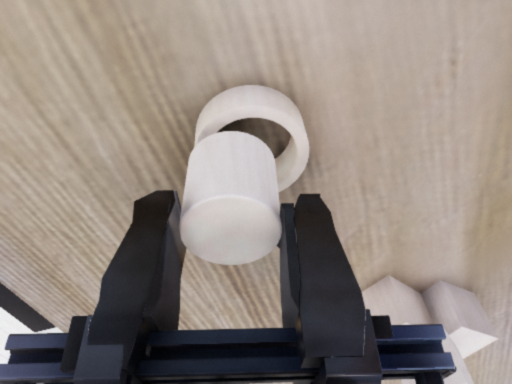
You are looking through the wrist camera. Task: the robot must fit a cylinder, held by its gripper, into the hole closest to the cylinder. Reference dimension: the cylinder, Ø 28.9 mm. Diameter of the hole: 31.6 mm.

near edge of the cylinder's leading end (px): [228, 130]
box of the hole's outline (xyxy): [207, 118, 297, 190]

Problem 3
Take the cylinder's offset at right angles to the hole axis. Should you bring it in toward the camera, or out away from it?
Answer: Out away from it
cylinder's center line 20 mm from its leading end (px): [231, 208]

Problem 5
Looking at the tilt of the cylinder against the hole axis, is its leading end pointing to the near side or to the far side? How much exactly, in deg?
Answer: 0.1° to the near side
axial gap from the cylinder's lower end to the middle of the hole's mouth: 8.7 mm

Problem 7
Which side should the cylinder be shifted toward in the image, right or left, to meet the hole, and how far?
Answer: Right, 7.1 mm

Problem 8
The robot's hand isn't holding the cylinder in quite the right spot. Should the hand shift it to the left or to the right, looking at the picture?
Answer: It should shift it to the right.
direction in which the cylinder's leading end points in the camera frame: [-0.03, -0.67, 0.74]
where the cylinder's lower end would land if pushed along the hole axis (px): [231, 151]
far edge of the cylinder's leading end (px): [234, 198]
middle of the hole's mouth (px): [252, 157]
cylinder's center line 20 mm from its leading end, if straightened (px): [233, 208]
